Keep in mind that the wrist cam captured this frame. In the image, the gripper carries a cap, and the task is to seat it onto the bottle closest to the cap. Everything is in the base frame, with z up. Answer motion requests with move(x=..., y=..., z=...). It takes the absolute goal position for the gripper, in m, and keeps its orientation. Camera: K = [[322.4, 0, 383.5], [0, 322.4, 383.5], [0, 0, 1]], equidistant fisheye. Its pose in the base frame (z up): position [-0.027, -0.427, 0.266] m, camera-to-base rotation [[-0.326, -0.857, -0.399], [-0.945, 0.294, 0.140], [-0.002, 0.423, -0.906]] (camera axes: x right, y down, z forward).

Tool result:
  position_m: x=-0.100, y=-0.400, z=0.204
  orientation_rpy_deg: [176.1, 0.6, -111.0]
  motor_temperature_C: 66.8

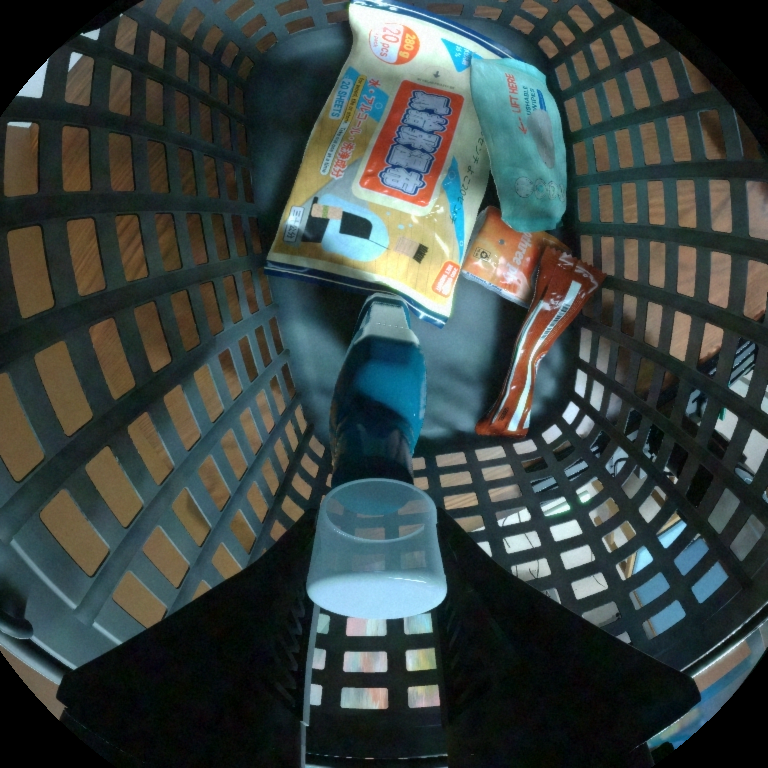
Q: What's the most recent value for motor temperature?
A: 66.8 C
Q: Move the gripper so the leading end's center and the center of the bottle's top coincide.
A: move(x=-0.099, y=-0.398, z=0.194)
